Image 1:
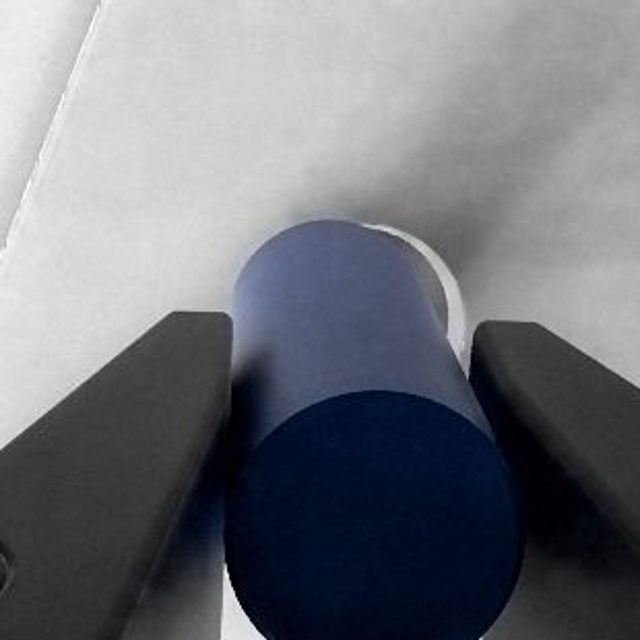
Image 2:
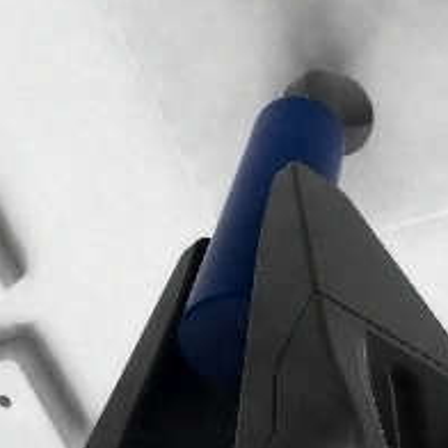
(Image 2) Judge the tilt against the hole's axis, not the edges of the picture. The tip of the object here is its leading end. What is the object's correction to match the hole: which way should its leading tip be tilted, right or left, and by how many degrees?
Right, 10 degrees

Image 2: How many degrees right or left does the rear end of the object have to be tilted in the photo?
10° left.

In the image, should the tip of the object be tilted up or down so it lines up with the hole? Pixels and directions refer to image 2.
down

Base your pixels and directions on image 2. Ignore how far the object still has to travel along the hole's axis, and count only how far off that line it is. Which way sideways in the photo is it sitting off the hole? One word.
left

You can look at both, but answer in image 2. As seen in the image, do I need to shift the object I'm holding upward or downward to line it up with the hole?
upward
